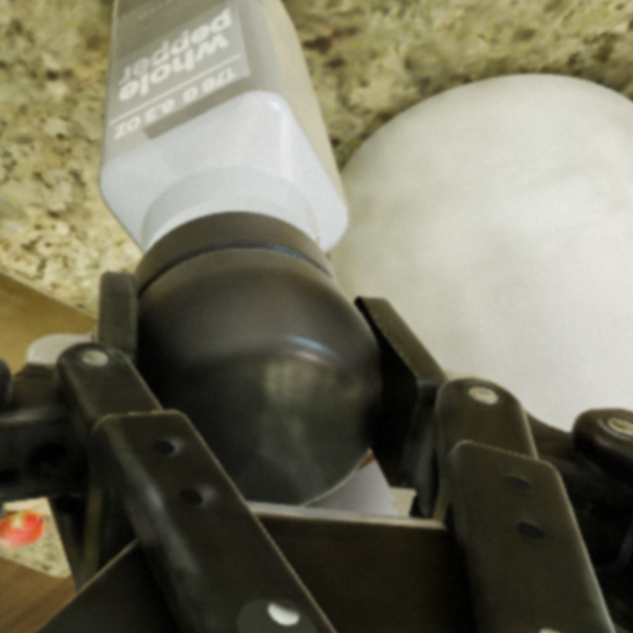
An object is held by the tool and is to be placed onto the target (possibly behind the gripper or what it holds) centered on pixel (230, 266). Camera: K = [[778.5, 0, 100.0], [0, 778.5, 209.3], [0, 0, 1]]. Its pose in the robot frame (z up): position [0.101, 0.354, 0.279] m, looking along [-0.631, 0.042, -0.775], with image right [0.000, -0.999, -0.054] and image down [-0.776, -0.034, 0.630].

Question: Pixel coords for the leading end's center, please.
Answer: [230, 300]

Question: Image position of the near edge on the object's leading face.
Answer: [220, 210]

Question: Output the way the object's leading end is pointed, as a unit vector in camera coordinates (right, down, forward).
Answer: [0.04, -0.49, 0.87]

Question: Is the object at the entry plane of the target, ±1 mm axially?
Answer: No

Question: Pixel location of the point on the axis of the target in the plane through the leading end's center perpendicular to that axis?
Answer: [234, 300]

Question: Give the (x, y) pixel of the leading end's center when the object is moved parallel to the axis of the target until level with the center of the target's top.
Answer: [227, 266]

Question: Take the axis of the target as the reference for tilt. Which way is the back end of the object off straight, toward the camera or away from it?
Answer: Toward the camera, by 9°.

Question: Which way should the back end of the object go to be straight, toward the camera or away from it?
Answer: Away from the camera, by 9°.

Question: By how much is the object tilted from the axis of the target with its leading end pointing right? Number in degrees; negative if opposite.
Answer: -3

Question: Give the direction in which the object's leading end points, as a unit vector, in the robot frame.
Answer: [-0.17, 0.02, -0.99]

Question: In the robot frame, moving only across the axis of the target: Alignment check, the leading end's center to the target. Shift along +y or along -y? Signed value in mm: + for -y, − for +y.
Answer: 0.8

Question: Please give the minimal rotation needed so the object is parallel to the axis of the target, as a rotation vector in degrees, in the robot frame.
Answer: [-1, -10, 0]
